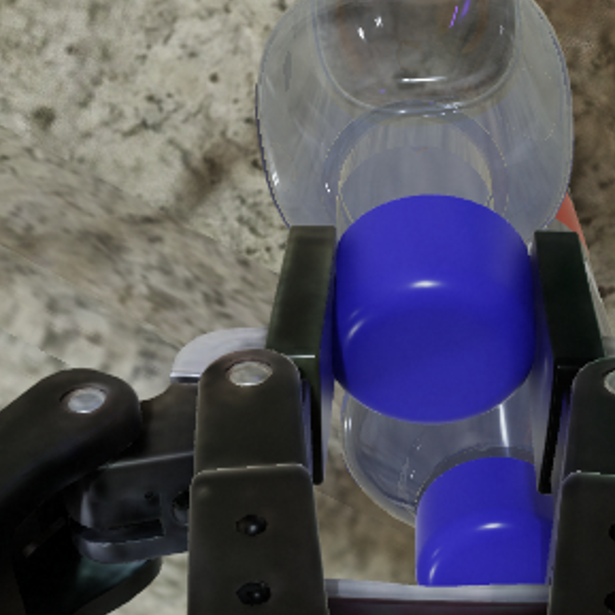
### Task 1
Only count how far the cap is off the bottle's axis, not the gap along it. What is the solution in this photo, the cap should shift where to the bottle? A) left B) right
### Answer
A

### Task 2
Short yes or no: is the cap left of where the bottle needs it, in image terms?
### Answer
No

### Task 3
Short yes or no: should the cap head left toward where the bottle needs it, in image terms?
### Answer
Yes

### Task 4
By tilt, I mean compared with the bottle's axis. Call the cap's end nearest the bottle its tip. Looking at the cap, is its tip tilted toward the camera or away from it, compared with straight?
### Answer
toward

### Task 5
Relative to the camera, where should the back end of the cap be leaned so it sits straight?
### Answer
Toward the camera

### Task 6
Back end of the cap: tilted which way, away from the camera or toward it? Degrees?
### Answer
Away from the camera, 16°

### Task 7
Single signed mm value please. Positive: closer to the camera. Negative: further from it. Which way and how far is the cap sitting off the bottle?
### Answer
-5.9

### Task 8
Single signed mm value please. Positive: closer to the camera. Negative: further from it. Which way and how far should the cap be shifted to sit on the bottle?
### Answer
5.9
